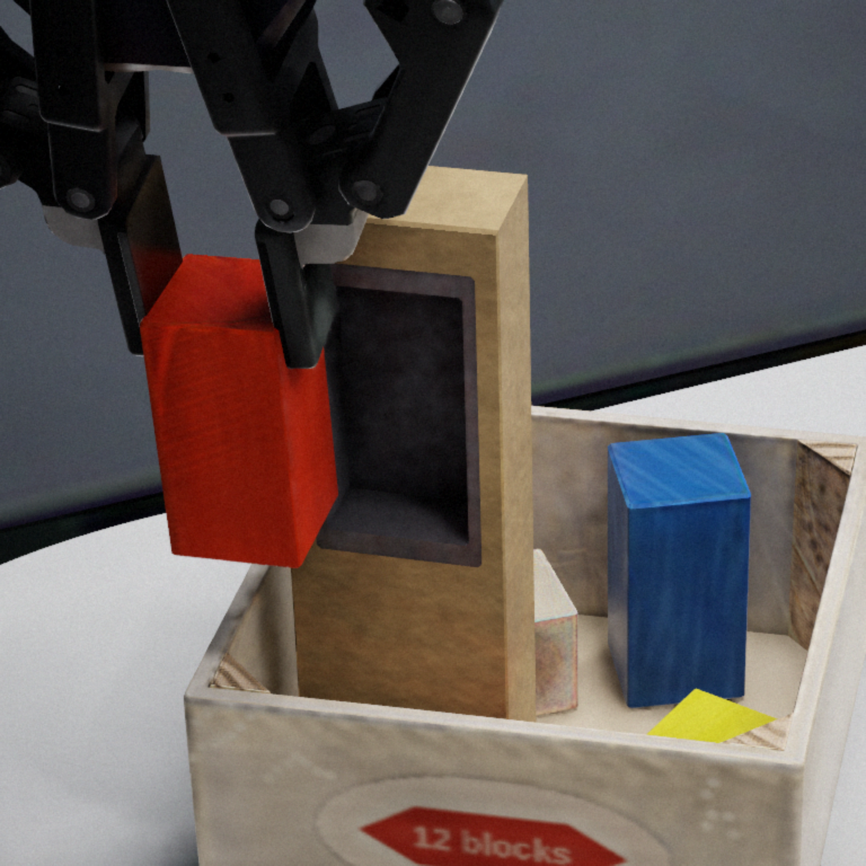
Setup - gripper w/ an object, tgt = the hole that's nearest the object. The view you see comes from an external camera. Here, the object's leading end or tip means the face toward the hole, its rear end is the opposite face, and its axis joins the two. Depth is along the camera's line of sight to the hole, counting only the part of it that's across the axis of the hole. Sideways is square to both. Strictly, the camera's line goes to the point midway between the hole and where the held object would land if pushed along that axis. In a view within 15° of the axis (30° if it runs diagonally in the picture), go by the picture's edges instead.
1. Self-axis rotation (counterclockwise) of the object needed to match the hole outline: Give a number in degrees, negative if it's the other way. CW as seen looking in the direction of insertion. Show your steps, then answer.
Across its leading end, its midline runs from [199, 369] to [328, 380]
Matched to the hole, that would run from [199, 367] to [329, 382]
So it's rolled about 2° counterclockwise
Final answer: -2
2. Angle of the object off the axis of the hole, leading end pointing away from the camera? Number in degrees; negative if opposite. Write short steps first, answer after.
Leading end at [263, 374]
20 mm back along its center line: [233, 426]
If it were straight, that would be at [234, 422]
The difference has a component of 3.5 px away from the camera
At about 3.97 px/mm, that's 3.5 / 3.97 = 0.9 mm
Its rear end leans asin(0.9 / 20) = 3° that way, so its leading end points toward the camera
Final answer: -3
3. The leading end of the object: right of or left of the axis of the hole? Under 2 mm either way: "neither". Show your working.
Leading end at [263, 374], hole at [392, 417]
Gap along the axis ≈ 2.8 mm
Pushed straight in, it lands at [267, 368]
Its miss has a component of 132.2 px left
Scale that way ≈ 4.78 px/mm
Offset = 132.2 / 4.78 = 27.7 mm
Final answer: Left
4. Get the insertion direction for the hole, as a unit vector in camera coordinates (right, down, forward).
[0.25, -0.50, 0.83]
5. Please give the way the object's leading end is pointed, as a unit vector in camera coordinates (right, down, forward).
[0.26, -0.54, 0.80]
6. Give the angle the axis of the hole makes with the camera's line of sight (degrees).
34 deg
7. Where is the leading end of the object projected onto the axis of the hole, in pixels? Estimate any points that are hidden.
[388, 423]
